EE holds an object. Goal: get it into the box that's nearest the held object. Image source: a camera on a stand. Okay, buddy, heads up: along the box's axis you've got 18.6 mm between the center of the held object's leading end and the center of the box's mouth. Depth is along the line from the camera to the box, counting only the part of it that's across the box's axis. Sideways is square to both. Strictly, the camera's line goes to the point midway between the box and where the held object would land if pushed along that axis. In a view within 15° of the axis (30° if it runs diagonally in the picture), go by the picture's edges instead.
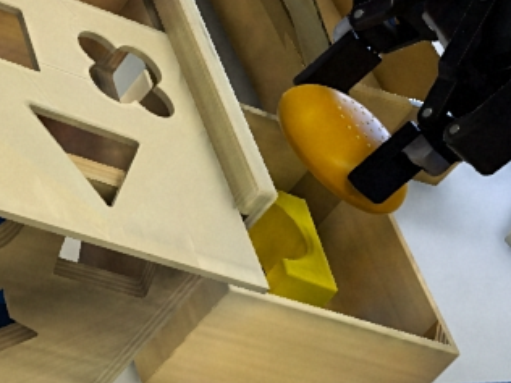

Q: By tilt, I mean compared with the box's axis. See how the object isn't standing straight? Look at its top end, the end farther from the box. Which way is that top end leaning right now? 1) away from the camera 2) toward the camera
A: 1
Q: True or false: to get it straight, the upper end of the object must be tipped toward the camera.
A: True
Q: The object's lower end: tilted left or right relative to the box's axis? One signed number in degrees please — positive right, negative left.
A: -3
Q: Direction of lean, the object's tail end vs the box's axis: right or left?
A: Right
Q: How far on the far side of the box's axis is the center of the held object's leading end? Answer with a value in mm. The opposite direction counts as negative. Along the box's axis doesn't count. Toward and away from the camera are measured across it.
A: 24.4
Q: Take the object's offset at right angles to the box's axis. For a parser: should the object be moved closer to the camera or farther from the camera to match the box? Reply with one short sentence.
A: It should be moved closer to the camera.
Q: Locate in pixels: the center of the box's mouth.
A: [300, 210]
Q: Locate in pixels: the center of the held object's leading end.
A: [334, 156]
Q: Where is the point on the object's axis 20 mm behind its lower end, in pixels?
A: [364, 127]
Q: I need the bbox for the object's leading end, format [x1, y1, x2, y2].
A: [275, 98, 393, 217]
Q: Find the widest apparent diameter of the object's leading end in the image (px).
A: 158 px
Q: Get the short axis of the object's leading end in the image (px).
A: 59 px
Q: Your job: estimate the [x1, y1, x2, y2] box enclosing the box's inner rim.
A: [153, 77, 451, 345]
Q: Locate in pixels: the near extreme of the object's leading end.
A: [314, 179]
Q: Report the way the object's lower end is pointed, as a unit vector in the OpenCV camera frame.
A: [-0.62, 0.67, 0.41]
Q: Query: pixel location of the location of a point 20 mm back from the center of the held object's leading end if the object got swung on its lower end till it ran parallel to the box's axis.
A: [362, 126]
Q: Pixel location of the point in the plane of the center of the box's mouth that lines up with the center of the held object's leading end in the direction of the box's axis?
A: [309, 184]
